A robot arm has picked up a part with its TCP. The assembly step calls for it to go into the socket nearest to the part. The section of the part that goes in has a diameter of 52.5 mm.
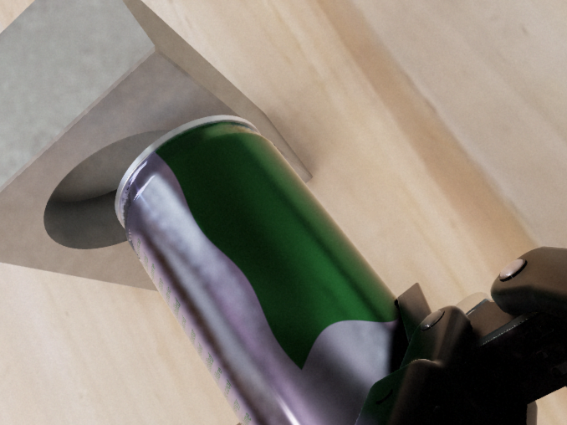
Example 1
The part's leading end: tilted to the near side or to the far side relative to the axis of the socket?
far side
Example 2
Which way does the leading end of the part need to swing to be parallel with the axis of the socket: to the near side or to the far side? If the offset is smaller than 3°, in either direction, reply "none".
near side
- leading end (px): (192, 178)
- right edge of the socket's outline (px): (205, 148)
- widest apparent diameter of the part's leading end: 165 px
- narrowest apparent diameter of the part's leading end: 94 px
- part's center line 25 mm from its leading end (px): (233, 237)
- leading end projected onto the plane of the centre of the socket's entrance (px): (172, 149)
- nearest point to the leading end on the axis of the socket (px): (148, 222)
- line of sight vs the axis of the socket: 58°
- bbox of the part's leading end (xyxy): [114, 114, 261, 235]
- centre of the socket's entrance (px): (130, 193)
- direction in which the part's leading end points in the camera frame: [-0.56, -0.72, 0.40]
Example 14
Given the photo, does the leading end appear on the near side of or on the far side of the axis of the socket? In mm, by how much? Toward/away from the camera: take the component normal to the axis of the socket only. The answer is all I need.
9 mm to the near side
